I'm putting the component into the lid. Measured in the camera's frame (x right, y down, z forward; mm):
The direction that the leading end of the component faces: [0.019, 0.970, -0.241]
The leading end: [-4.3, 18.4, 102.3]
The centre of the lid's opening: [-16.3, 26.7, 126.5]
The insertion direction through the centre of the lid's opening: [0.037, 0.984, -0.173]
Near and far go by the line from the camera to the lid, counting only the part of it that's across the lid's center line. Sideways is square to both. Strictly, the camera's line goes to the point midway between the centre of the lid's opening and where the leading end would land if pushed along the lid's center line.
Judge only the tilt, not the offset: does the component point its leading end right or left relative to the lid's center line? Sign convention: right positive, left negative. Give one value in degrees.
-1
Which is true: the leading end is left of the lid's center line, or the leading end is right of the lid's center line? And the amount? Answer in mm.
Right, 9.8 mm
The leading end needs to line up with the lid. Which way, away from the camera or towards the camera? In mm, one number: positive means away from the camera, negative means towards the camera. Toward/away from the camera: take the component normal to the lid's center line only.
+26.3
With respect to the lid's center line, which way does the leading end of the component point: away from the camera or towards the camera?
Towards
